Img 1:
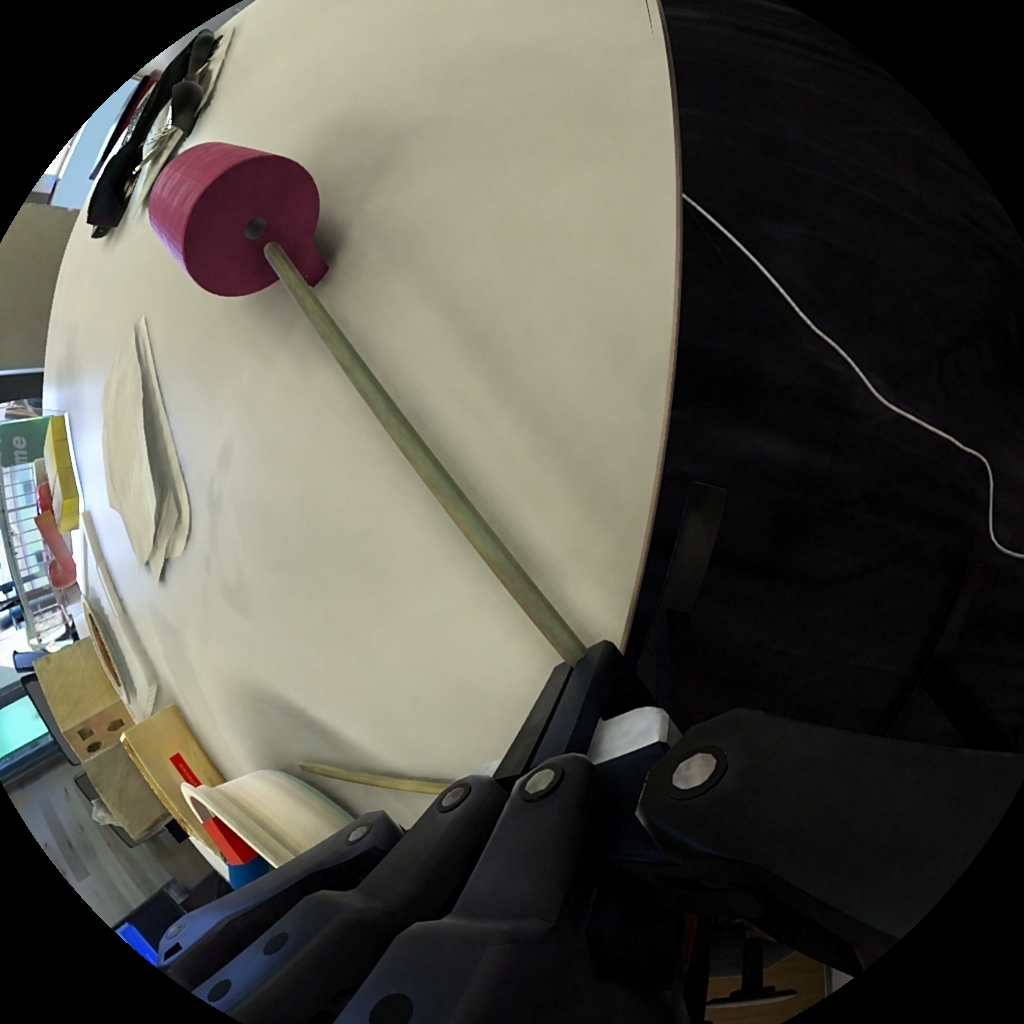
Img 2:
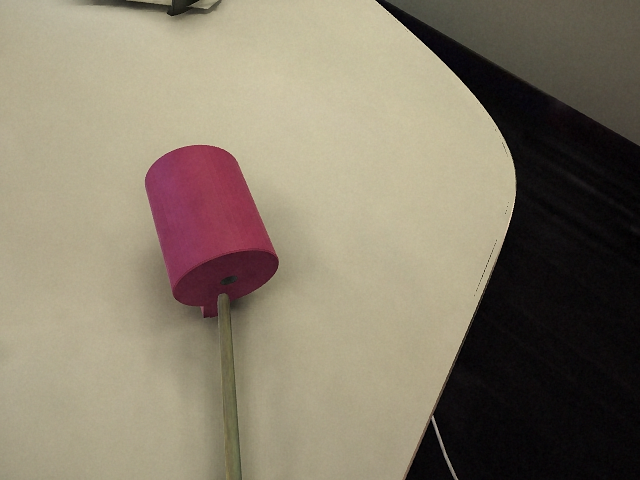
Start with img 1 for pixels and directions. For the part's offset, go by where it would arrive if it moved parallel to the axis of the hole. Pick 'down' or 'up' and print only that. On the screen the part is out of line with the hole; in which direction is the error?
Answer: down

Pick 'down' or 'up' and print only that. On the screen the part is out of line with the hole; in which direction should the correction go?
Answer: up

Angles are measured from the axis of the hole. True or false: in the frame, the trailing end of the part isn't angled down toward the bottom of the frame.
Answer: False

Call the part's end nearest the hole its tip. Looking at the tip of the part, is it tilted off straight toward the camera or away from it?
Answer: Toward

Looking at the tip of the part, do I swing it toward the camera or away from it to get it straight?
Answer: Away

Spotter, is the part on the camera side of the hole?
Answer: No

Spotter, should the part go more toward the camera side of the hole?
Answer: Yes

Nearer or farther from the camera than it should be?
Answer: farther
